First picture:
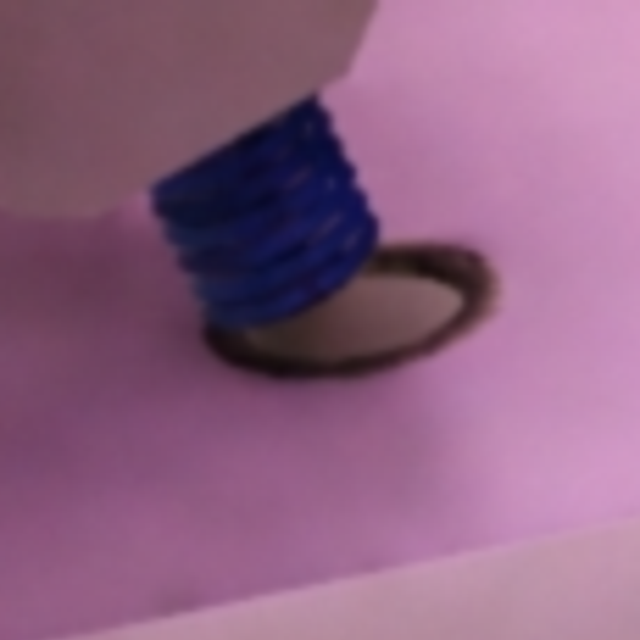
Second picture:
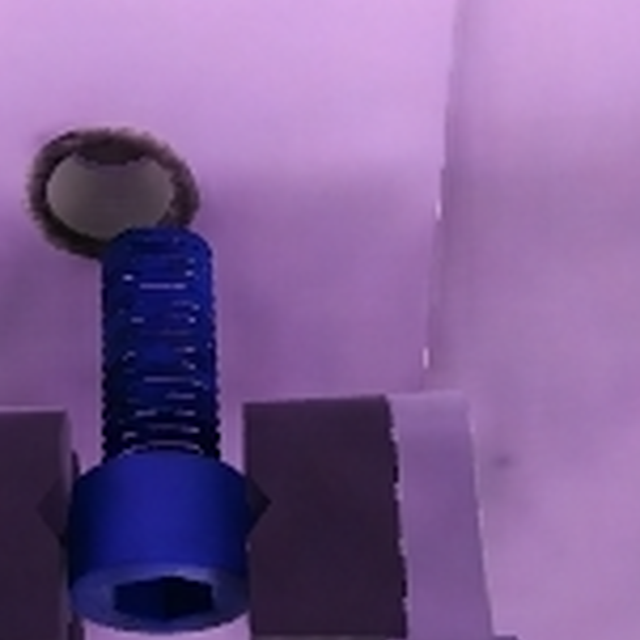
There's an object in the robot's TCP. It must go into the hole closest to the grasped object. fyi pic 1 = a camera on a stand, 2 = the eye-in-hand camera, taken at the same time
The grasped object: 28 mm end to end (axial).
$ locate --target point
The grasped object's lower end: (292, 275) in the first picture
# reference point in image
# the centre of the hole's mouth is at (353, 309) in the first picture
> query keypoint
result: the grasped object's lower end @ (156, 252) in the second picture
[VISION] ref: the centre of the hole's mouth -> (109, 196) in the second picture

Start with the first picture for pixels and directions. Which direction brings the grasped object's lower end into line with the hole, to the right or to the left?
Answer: right
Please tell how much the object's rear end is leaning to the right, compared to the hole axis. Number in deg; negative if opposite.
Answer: -13.3
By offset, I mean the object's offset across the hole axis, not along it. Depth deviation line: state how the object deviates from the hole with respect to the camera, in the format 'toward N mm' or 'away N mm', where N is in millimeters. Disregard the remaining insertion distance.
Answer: toward 4 mm
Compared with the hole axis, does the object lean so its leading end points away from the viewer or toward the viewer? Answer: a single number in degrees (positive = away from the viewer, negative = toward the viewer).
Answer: +0.7
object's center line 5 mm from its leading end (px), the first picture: (246, 172)
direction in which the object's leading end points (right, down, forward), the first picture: [0.34, 0.80, 0.50]
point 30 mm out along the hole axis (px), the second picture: (101, 502)
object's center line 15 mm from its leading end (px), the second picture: (157, 429)
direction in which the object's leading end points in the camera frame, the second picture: [0.01, -0.87, 0.49]
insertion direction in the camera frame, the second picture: [0.01, -0.74, 0.68]
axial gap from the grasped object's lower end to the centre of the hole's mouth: 4 mm
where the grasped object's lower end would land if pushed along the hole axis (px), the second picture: (156, 221)
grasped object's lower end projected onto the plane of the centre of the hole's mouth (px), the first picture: (306, 353)
